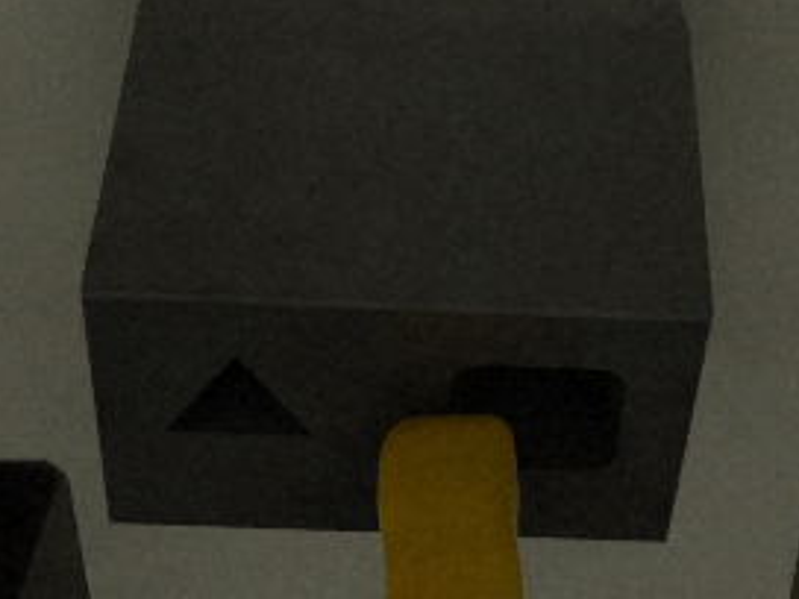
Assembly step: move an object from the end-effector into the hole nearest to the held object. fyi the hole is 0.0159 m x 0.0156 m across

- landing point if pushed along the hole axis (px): [454, 421]
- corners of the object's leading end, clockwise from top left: [388, 407], [508, 402], [516, 471], [401, 476]
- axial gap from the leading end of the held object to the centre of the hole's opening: 1.9 mm

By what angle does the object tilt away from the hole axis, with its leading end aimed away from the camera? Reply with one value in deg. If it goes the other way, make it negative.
-1
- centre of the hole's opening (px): [534, 419]
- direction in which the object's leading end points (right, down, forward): [-0.02, -0.67, 0.74]
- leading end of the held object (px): [453, 440]

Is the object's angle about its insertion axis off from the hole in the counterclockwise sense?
Yes.

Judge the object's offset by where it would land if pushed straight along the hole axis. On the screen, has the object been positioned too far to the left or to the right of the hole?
It has been positioned too far to the left.

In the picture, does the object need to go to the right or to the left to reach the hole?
It needs to go to the right.

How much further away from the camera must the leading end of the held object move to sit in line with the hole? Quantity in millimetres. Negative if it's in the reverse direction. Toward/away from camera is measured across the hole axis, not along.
-0.4
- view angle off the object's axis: 57°
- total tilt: 1°
